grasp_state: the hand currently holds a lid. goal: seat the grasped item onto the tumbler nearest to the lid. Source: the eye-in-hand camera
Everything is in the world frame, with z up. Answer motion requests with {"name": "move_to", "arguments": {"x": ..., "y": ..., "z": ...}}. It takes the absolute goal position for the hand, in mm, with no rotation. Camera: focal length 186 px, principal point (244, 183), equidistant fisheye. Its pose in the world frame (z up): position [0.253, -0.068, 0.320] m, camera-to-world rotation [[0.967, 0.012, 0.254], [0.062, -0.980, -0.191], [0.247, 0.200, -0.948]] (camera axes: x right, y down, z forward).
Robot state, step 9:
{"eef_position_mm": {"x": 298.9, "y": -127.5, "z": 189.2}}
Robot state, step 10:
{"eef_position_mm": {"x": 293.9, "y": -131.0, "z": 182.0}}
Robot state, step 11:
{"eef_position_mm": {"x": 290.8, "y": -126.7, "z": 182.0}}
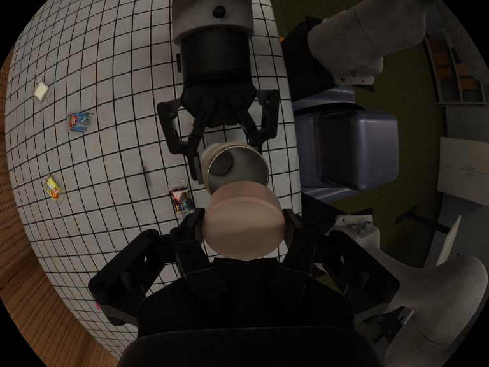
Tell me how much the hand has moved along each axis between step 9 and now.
{"x": -8.1, "y": 0.8, "z": -7.2}
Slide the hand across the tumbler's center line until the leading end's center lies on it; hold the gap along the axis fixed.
{"name": "move_to", "arguments": {"x": 288.1, "y": -97.5, "z": 182.0}}
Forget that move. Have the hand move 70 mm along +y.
{"name": "move_to", "arguments": {"x": 290.8, "y": -56.7, "z": 182.0}}
